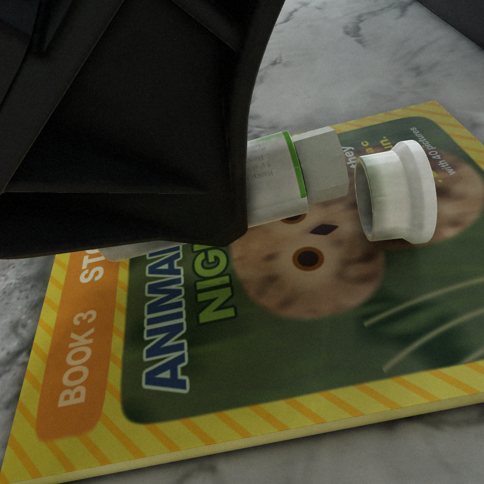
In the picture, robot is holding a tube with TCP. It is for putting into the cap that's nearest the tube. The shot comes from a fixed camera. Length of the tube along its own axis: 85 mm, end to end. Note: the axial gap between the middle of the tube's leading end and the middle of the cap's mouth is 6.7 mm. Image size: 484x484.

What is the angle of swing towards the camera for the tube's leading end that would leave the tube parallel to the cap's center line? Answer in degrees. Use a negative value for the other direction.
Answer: 4
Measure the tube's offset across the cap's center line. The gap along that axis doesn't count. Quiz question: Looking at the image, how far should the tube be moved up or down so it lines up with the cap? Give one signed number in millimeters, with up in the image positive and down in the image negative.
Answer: -14.2 mm
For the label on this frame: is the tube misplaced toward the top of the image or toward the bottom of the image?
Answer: Top
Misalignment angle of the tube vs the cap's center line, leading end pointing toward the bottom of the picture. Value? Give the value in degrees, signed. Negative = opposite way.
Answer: -6
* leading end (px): [337, 160]
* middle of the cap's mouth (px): [363, 199]
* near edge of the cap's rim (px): [371, 200]
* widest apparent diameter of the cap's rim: 75 px
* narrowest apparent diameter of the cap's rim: 14 px
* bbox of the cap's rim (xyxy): [355, 162, 372, 236]
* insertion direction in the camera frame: [0.97, -0.14, -0.19]
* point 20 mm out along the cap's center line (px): [303, 207]
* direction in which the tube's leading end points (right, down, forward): [0.96, -0.25, -0.13]
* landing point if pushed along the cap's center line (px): [358, 156]
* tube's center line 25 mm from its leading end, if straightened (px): [263, 172]
